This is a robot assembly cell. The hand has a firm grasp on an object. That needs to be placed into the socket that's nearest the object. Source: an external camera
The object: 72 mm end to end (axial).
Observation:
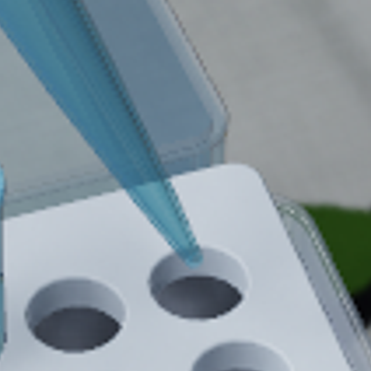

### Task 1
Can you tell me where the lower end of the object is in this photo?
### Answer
x=194, y=260
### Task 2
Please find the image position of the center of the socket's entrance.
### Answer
x=199, y=281
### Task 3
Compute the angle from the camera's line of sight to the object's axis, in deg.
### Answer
39 degrees
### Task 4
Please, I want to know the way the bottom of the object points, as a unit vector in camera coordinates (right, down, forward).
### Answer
[0.37, 0.51, 0.78]
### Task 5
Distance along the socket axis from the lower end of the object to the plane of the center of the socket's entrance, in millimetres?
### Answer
2.9 mm
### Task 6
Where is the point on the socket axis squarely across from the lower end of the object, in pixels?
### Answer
x=199, y=258
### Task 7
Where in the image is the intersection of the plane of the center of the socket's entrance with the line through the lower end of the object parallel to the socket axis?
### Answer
x=194, y=283
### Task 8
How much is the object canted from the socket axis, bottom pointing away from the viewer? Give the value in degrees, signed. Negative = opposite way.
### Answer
+6
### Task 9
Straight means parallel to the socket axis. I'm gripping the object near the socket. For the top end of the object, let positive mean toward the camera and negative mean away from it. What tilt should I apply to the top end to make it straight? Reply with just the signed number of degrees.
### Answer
-6
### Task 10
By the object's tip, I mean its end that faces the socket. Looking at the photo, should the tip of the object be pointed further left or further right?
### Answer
It should be pointed further left.
